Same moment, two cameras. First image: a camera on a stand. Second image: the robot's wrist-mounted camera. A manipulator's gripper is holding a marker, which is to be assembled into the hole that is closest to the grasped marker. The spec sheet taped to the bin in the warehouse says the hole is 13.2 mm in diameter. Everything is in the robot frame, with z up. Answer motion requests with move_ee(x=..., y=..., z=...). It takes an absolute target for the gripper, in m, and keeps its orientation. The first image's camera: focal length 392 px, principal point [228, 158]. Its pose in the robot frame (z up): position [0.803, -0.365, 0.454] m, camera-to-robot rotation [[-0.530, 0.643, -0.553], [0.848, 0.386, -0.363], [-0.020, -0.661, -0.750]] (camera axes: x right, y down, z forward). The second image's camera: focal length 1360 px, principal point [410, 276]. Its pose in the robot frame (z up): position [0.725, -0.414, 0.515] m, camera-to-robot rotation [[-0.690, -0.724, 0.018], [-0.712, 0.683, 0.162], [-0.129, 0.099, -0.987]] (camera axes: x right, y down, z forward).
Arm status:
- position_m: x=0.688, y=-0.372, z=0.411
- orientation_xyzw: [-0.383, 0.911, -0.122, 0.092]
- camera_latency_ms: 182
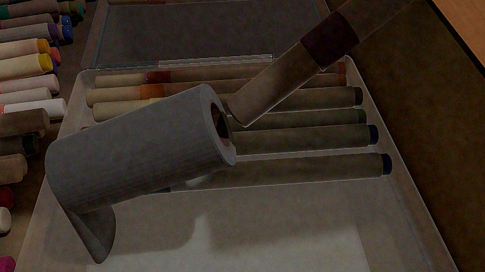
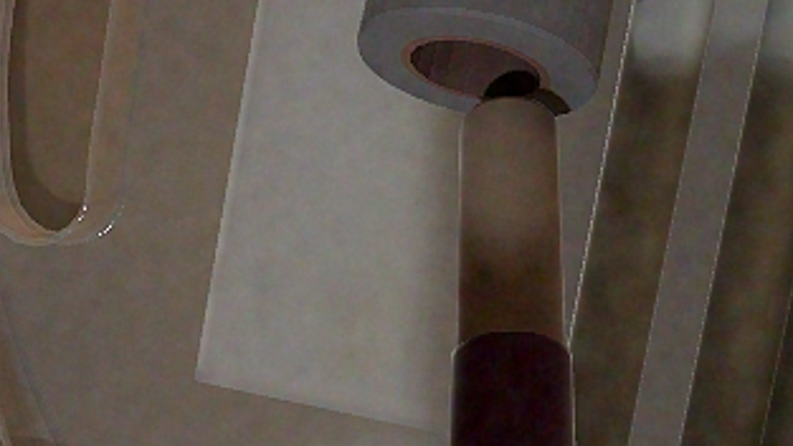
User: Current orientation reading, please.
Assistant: [-0.383, 0.911, -0.122, 0.092]
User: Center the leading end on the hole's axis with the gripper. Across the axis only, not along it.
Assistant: move_ee(x=0.692, y=-0.370, z=0.413)
